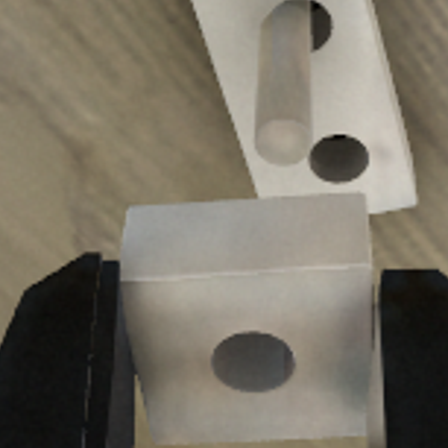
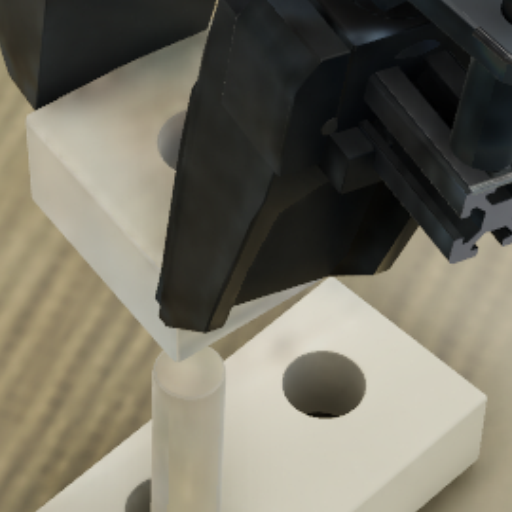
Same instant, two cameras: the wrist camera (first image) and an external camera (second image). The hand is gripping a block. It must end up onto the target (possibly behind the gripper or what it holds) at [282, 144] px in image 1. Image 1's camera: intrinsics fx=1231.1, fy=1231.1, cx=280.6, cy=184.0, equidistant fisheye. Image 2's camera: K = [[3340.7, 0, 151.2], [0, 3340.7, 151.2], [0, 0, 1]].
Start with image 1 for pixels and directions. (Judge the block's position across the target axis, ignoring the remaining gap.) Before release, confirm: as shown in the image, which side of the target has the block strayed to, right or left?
Left
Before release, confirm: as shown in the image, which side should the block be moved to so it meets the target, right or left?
Right
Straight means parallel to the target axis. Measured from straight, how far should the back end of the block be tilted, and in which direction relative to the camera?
2°, away from the camera
